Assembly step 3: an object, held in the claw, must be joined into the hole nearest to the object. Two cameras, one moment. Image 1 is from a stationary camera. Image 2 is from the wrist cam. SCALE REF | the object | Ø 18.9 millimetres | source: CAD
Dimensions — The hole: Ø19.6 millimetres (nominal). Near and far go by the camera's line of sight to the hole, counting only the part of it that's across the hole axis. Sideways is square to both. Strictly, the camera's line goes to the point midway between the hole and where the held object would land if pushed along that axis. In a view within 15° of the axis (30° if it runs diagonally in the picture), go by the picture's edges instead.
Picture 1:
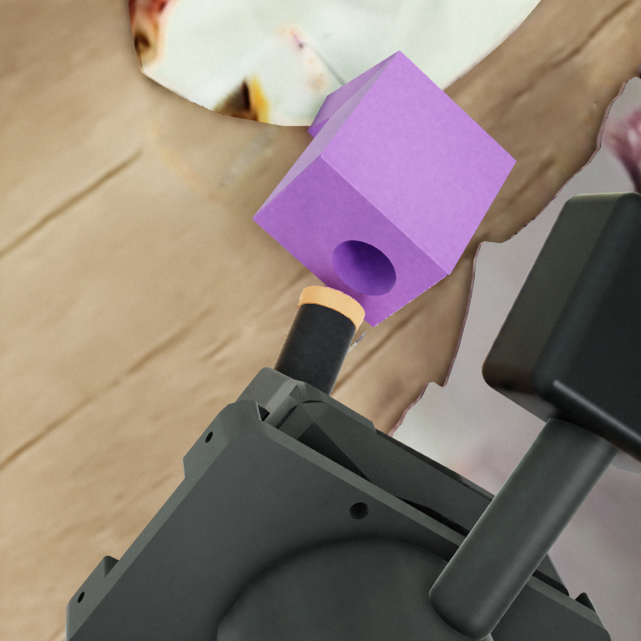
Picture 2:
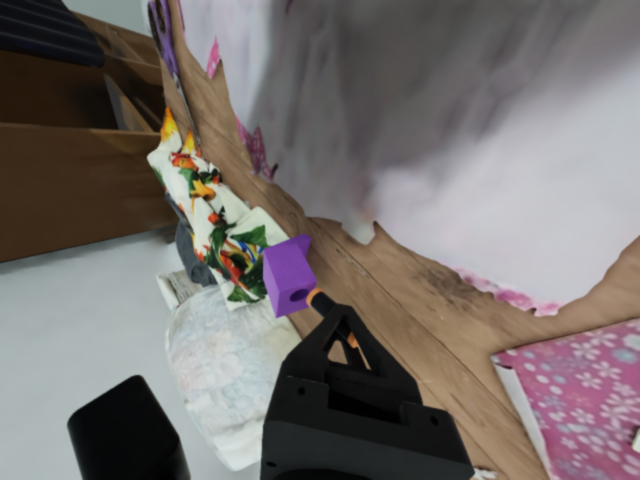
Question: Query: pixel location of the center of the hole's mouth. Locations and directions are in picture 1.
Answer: [363, 268]
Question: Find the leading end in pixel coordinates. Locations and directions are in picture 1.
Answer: [334, 302]
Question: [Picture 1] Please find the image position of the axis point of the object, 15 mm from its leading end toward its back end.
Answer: [315, 348]
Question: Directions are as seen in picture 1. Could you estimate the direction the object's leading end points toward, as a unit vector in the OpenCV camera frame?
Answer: [0.35, -0.86, 0.37]
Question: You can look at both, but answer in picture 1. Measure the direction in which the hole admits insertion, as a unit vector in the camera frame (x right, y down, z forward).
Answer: [0.43, -0.64, 0.63]
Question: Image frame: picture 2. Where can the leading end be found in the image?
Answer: [313, 295]
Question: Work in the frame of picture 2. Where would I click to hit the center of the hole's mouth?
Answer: [299, 295]
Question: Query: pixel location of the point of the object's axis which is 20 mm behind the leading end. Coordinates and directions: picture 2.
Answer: [327, 308]
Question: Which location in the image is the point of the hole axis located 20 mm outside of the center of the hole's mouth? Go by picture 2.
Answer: [307, 313]
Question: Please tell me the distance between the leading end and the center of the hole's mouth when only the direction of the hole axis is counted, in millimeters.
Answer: 5.6
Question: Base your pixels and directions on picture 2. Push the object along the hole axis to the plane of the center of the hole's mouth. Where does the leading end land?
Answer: [311, 291]
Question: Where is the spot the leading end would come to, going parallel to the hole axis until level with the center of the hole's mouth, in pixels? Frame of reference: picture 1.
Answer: [342, 289]
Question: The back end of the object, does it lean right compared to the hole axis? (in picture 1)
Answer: yes
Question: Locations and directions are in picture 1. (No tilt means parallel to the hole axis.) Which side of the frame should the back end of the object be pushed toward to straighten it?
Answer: Left
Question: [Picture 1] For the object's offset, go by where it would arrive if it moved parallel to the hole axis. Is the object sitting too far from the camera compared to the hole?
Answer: Yes
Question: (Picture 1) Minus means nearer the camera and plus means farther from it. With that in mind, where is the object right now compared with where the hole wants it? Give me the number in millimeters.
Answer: +12.4 mm
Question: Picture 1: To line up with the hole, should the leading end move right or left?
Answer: right
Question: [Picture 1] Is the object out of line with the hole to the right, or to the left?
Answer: left
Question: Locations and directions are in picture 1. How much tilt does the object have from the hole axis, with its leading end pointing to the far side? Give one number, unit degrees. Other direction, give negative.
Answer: -17.2
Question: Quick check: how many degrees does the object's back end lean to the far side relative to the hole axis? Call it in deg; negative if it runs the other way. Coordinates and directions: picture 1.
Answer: 17.2
